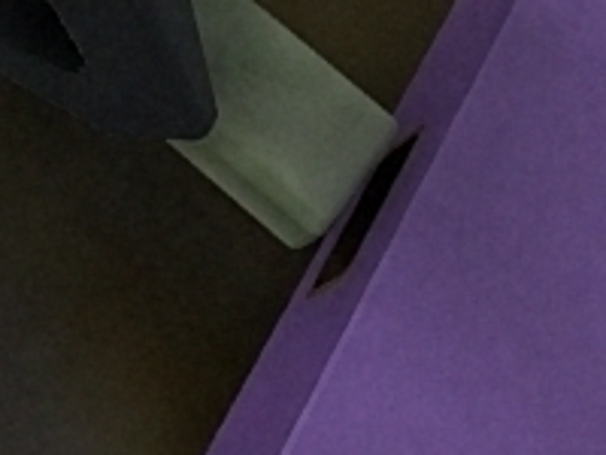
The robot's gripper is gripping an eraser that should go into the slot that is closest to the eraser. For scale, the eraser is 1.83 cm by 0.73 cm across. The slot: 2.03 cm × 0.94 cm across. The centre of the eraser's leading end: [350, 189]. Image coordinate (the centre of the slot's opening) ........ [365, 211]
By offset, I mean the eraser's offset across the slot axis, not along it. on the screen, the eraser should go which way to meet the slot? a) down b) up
a

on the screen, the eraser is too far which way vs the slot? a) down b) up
b

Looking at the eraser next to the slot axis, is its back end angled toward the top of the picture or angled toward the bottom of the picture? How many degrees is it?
up, 5.5 deg

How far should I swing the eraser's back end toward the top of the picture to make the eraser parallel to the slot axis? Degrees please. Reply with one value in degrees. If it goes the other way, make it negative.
-5.5

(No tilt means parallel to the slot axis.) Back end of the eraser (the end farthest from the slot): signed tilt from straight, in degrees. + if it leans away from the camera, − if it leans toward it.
2.3°

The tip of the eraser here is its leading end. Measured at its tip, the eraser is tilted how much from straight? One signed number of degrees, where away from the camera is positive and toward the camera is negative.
-2.3°

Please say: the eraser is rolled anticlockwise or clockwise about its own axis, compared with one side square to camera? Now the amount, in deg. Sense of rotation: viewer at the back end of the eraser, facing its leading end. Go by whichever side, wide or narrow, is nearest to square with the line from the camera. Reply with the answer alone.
anticlockwise, 32.7 deg

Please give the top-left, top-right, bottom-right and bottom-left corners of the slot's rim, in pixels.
[382, 157], [422, 129], [346, 271], [308, 293]

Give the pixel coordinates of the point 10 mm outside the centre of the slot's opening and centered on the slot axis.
[290, 158]

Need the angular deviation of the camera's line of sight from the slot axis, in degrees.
77.3 deg

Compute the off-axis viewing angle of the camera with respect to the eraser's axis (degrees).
80.7 deg

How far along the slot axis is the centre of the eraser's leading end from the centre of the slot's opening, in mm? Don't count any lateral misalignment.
3 mm

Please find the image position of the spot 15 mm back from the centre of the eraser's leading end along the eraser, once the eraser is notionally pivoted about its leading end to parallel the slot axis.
[237, 110]

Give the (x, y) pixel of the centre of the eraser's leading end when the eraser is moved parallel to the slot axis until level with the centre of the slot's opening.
[374, 205]
